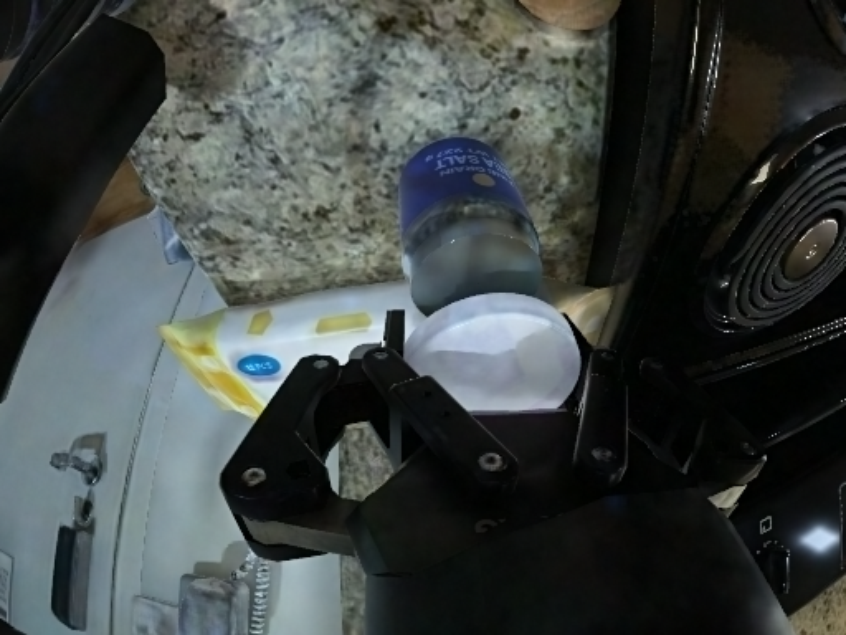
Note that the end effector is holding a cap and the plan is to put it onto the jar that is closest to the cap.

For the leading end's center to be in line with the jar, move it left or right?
right

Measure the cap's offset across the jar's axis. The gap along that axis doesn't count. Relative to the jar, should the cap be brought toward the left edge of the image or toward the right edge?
It should be brought toward the right edge.

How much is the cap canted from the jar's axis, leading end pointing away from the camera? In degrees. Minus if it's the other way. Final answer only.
12

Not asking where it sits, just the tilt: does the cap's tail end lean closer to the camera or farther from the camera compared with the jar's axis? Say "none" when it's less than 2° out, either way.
closer
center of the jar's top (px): [478, 286]
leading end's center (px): [488, 364]
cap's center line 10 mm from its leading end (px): [492, 384]
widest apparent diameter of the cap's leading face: 177 px
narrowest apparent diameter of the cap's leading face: 121 px
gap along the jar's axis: 39.4 mm
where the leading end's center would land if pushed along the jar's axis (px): [471, 287]
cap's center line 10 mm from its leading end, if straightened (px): [493, 387]
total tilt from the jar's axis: 12°
